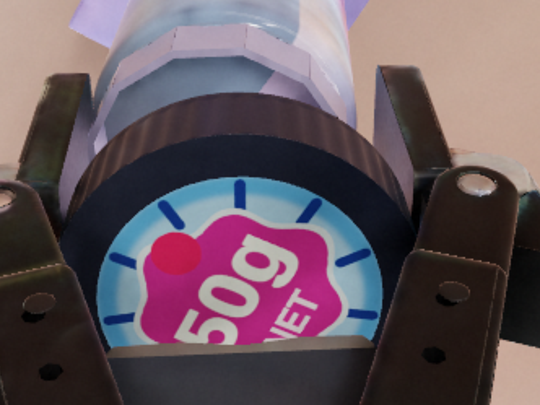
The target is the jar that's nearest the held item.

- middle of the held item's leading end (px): [239, 249]
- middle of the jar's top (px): [219, 166]
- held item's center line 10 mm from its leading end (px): [239, 287]
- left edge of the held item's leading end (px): [64, 235]
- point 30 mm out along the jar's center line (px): [205, 276]
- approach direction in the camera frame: [0.01, -0.49, 0.87]
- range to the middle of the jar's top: 16.9 cm
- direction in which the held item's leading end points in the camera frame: [-0.04, -0.42, 0.90]
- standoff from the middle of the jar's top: 23.7 mm
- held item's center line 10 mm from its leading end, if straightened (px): [235, 291]
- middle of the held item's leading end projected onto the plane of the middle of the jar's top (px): [246, 165]
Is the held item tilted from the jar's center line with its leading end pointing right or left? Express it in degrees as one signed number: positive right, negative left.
-3
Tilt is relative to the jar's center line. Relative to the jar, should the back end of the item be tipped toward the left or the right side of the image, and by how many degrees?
Toward the left side, 3 degrees
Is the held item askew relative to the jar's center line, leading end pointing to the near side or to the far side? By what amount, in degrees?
far side, 4°
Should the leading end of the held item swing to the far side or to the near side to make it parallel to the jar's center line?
near side
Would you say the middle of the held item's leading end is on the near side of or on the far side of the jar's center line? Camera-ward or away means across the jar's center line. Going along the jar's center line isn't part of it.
near side
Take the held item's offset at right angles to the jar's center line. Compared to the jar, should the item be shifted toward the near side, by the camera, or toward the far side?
Toward the far side, 0.7 mm.
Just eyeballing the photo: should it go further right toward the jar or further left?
It should go further left.
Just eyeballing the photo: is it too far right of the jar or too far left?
It's too far right.
